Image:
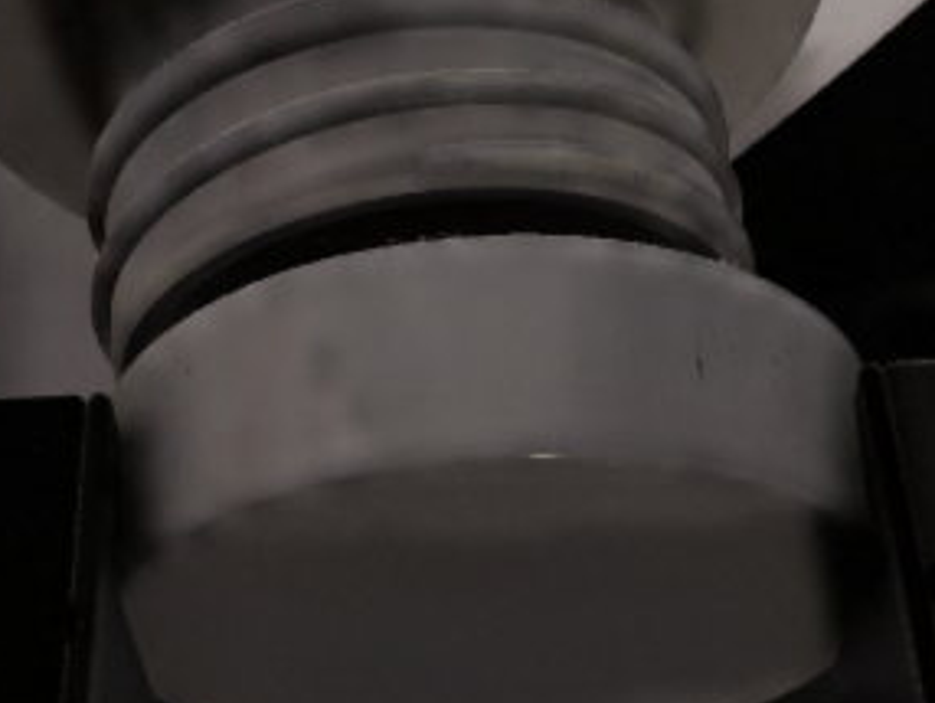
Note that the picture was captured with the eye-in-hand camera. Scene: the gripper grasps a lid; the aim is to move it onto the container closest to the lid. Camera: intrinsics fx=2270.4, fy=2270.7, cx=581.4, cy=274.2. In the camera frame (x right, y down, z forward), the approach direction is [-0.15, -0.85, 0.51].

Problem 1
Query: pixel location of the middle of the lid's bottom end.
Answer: (490, 432)

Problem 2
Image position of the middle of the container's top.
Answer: (436, 358)

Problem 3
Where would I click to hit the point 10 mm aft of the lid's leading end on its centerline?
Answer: (499, 608)

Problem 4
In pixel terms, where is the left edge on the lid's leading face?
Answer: (112, 459)

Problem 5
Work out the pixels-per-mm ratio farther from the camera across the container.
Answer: 8.8

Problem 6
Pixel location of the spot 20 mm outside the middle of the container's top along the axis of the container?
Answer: (483, 701)

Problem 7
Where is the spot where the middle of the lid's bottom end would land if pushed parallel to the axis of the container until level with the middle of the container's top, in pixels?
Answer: (475, 332)

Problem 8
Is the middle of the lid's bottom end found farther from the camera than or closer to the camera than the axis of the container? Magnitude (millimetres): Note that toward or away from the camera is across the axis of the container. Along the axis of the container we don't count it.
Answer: closer, 2 mm

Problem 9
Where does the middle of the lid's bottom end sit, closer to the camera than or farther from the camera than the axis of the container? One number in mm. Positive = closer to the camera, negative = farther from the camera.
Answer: 2

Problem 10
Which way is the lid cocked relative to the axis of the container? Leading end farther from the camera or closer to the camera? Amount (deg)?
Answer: 0 degrees

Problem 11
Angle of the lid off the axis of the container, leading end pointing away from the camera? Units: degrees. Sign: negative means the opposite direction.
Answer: 0

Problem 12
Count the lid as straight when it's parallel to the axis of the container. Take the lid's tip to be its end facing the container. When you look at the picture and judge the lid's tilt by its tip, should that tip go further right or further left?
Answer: The tip should go further left.
